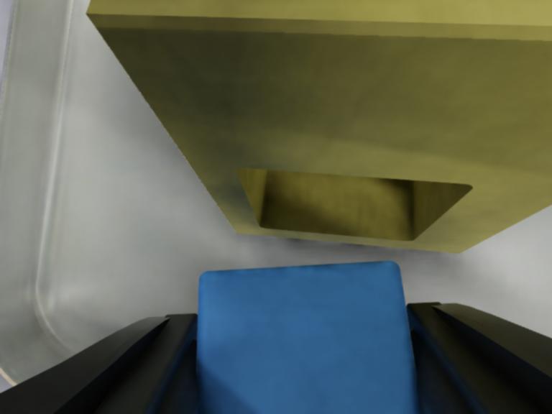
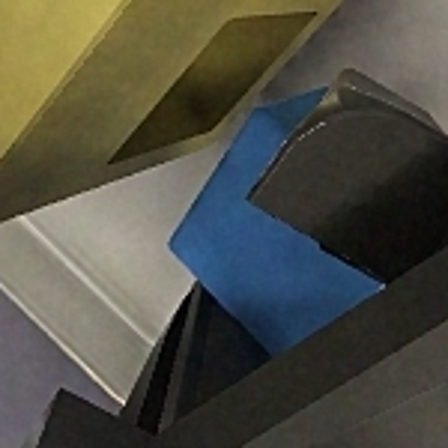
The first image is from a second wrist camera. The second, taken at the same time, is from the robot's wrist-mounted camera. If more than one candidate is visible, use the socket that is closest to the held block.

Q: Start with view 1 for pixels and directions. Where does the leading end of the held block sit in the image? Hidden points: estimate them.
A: (299, 278)
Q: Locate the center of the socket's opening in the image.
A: (341, 211)
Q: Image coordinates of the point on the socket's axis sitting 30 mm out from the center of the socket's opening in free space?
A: (332, 352)
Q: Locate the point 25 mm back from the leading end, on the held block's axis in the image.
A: (306, 400)
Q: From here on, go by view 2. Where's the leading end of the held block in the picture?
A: (250, 159)
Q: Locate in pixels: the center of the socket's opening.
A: (219, 83)
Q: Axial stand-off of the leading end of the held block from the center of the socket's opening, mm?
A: 15.4 mm
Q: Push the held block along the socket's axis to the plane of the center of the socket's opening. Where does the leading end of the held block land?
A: (207, 106)
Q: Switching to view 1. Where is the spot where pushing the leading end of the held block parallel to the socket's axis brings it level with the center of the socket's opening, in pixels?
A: (305, 214)
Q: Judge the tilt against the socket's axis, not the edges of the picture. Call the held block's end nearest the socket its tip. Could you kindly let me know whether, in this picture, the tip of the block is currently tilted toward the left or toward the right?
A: The tip is tilted toward the left.
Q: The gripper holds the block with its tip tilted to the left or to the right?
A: The tip is tilted to the left.
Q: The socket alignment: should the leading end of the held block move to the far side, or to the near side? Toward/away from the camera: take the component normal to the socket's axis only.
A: Near side
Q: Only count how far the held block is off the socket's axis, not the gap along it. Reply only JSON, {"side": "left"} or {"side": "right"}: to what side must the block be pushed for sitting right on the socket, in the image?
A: {"side": "right"}
